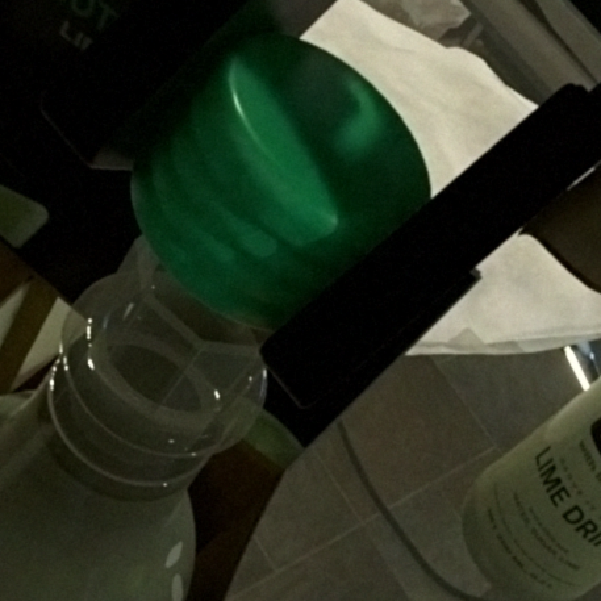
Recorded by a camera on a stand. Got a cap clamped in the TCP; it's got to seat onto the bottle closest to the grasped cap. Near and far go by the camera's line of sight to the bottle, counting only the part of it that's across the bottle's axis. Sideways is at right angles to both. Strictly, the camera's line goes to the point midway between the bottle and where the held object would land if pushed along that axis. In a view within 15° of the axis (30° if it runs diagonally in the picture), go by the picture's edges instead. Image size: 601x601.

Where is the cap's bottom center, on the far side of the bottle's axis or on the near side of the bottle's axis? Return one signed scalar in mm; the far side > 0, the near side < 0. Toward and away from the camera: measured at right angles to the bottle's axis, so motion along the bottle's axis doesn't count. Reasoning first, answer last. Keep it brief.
Bottom at (239, 230), bottle at (221, 281)
Gap along the axis ≈ 8.3 mm
Pushed straight on, it lands at (207, 277)
Its miss has a component of 4.0 px to the near side
Scale that way ≈ 6.38 px/mm
Offset = 4.0 / 6.38 = 0.6 mm
So: -0.6
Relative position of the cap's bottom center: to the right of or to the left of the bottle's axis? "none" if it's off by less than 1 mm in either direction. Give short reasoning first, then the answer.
Bottom at (239, 230), bottle at (221, 281)
Gap along the axis ≈ 8.3 mm
Pushed straight on, it lands at (207, 277)
Its miss has a component of 14.1 px left
Scale that way ≈ 9.16 px/mm
Offset = 14.1 / 9.16 = 1.5 mm
So: left
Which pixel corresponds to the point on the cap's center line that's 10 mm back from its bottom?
(293, 171)
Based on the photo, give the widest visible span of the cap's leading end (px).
251
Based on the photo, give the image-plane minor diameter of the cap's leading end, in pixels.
156
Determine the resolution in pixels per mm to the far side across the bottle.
6.4
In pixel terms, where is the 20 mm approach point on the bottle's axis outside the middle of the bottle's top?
(305, 159)
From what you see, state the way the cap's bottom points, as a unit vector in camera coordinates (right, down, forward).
[-0.58, 0.56, 0.60]
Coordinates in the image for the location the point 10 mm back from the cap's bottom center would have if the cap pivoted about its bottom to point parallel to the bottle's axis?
(282, 165)
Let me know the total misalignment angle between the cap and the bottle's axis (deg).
7
